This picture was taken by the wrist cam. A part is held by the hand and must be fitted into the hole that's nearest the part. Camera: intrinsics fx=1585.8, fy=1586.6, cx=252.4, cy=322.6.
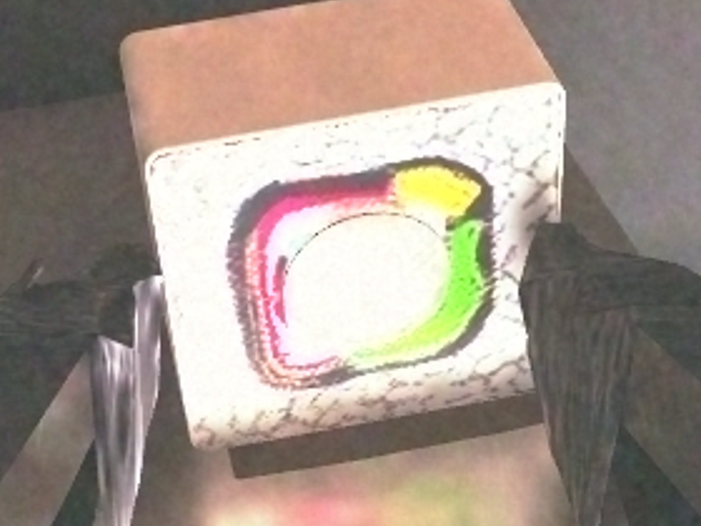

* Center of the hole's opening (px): [399, 375]
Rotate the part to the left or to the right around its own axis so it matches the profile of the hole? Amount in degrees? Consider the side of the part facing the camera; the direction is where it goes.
1° right
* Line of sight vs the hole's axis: 51°
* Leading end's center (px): [352, 356]
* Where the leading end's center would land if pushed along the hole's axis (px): [353, 376]
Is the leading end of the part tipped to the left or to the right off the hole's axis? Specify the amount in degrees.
1° left
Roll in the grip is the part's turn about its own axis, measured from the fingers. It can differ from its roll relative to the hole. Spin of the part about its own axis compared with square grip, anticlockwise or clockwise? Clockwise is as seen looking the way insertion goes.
Anticlockwise
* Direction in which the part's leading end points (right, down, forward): [0.08, 0.76, 0.65]
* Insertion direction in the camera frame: [0.10, 0.80, 0.60]
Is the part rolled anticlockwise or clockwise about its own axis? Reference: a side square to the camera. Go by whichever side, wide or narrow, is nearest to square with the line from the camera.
Anticlockwise
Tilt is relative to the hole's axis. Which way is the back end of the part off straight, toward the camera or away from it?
Toward the camera, by 4°.
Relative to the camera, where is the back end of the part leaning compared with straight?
Toward the camera
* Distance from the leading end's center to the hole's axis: 5 mm
